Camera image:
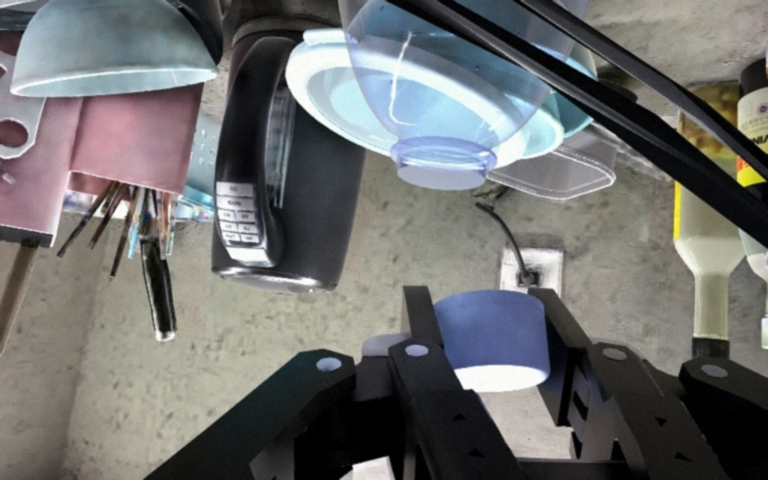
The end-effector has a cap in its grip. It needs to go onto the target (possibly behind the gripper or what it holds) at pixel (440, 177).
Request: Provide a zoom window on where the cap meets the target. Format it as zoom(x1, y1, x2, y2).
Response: zoom(340, 100, 710, 470)
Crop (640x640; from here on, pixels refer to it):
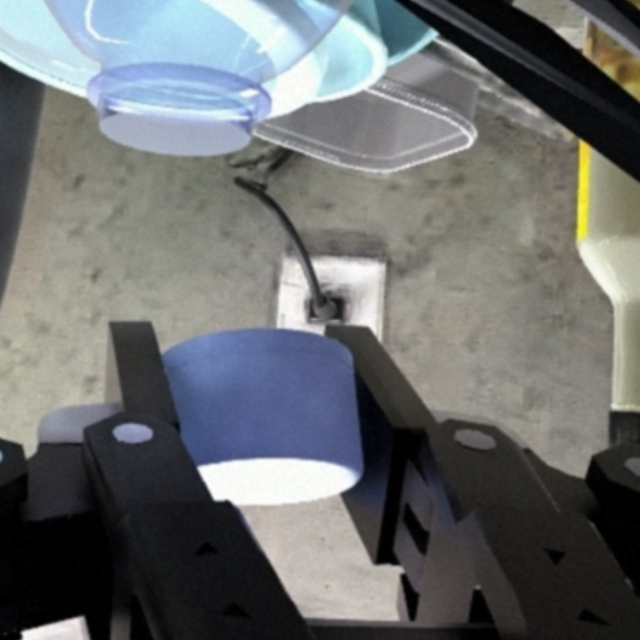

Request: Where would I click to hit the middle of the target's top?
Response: (174, 134)

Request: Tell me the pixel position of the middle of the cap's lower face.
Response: (252, 364)

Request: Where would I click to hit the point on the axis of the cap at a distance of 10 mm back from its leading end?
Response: (257, 427)

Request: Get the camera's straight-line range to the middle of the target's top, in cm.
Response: 16.9 cm

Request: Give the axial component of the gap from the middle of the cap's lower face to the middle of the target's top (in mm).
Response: 36

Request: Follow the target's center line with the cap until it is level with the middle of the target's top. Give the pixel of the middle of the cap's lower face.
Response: (271, 139)

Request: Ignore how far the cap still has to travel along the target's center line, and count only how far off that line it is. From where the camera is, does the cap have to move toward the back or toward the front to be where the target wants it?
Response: back

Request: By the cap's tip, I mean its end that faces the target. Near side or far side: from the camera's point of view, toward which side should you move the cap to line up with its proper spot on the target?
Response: Far side

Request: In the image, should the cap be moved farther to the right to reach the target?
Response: No

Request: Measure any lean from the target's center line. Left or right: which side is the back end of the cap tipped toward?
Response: Right

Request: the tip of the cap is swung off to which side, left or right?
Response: left

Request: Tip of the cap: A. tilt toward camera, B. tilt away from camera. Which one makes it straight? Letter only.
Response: A
